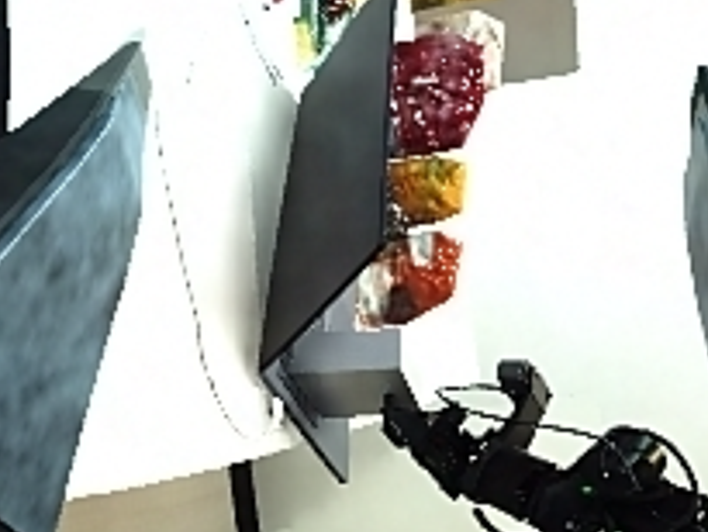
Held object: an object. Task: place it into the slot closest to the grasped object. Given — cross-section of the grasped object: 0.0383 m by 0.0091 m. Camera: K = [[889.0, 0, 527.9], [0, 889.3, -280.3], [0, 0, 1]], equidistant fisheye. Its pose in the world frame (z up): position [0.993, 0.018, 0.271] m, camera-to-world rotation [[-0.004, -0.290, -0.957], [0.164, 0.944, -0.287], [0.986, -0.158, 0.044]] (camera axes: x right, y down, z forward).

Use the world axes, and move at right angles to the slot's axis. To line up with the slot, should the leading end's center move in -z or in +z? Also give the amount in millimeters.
Hard to tell from this view: probably between 14.0 mm -z and 1.0 mm -z. I'd look again from closer, or from another side.

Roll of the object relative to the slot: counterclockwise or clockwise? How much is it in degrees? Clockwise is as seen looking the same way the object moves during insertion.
Can't tell exactly from this view: somewhere between 25.0 deg clockwise and 11.0 deg counterclockwise. I'd look again from closer, or from another side.

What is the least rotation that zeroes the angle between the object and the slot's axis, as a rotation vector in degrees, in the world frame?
[2, -3, 0]

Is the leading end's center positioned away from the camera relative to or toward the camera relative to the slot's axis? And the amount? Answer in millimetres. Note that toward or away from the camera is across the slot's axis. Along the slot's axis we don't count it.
Can't tell exactly from this view: somewhere between 8.0 mm toward and 21.0 mm away. I'd look again from closer, or from another side.

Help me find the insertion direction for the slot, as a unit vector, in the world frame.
[-0.81, -0.59, 0.00]

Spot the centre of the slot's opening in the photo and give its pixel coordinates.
[388, 393]

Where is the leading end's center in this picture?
[396, 401]

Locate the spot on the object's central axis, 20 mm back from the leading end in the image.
[395, 420]

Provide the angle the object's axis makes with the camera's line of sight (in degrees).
63.3

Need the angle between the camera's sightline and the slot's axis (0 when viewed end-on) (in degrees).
62.0

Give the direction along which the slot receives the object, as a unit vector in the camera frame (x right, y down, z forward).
[-0.09, -0.32, 0.94]

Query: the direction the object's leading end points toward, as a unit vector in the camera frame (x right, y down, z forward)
[-0.03, -0.33, 0.95]

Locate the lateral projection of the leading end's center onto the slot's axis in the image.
[388, 396]
